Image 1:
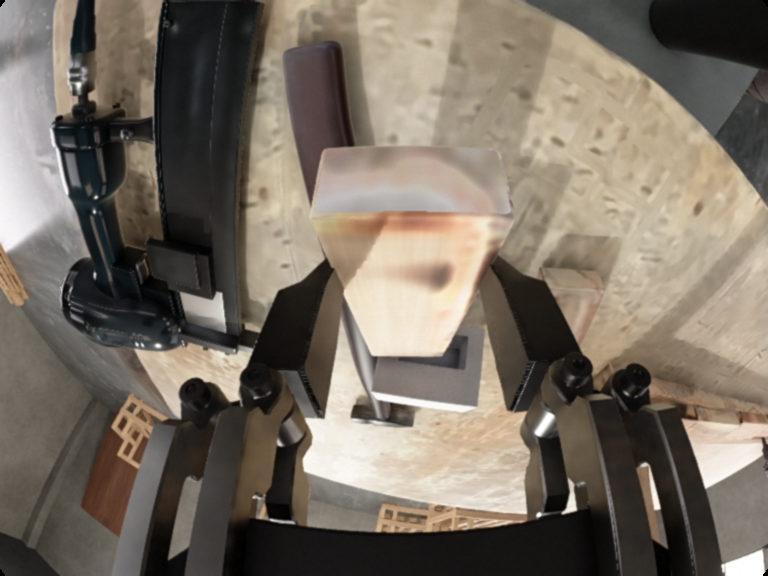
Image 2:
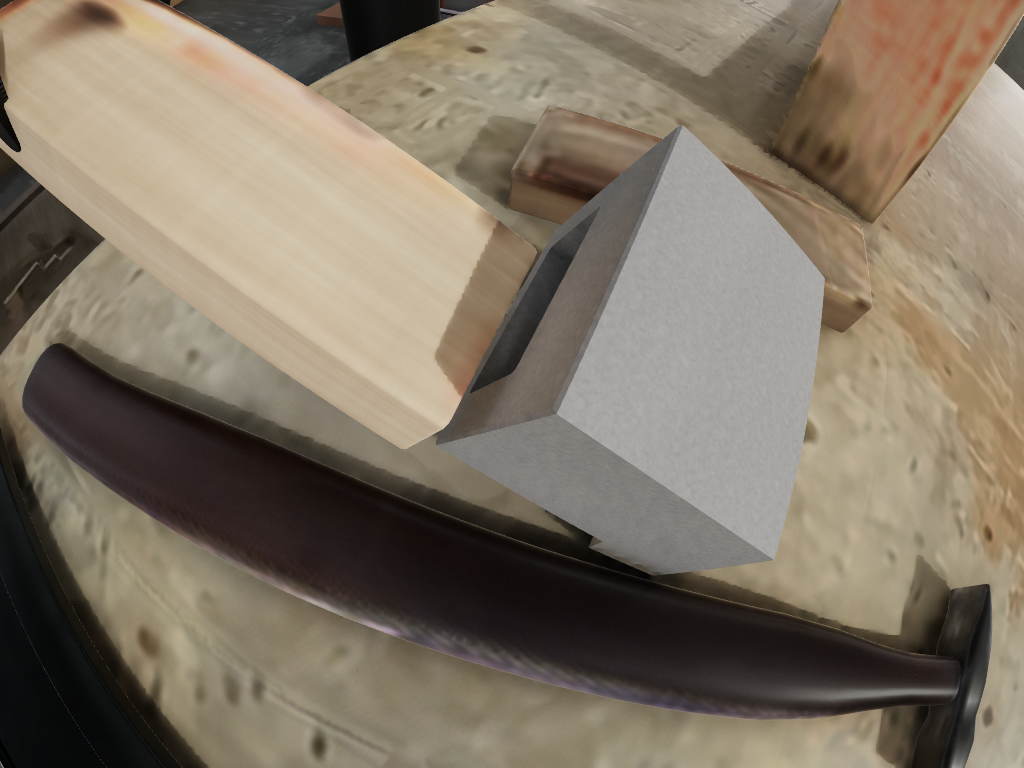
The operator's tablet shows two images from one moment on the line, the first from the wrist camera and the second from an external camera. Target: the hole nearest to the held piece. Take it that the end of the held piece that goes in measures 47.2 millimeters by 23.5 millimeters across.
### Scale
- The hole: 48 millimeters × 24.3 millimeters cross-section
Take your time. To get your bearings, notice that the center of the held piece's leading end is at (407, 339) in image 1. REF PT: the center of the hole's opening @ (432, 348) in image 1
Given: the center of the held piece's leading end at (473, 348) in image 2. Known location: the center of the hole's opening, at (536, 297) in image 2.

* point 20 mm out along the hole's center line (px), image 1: (435, 340)
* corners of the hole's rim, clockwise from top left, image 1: (401, 326), (468, 336), (465, 370), (395, 360)
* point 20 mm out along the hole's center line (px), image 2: (463, 245)
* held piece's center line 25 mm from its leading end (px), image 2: (375, 278)
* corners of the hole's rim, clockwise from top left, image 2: (551, 247), (601, 204), (513, 372), (468, 394)
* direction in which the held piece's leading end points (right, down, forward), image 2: [0.78, 0.55, 0.29]
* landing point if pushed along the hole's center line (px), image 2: (497, 364)
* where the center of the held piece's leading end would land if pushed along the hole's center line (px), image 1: (407, 342)
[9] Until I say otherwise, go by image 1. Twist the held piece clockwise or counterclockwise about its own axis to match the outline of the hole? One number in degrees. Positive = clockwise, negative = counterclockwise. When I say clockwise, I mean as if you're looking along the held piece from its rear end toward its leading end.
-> 9
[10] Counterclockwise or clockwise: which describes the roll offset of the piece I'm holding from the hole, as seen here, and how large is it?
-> Counterclockwise, 9°.
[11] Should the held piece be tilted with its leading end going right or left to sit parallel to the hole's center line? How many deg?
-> 0°
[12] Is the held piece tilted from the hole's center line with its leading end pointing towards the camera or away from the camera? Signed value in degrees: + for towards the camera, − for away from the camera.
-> -2
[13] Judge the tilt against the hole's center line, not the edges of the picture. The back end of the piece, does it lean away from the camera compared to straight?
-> No
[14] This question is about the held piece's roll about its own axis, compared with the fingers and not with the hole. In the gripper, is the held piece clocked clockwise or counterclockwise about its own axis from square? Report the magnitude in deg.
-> 2° clockwise
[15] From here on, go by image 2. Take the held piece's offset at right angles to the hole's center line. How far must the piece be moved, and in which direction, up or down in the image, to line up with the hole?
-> 16.9 mm up
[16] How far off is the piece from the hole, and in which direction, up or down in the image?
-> 16.9 mm down
